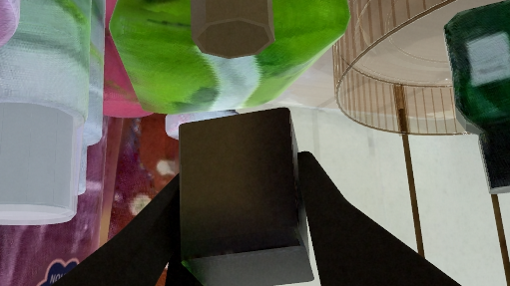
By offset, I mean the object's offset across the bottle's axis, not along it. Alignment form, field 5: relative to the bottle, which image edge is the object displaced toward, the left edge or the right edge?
Right edge
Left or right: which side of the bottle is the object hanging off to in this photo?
right
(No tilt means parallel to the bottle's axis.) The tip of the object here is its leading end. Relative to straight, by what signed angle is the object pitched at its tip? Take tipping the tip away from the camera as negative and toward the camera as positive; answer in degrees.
-16°
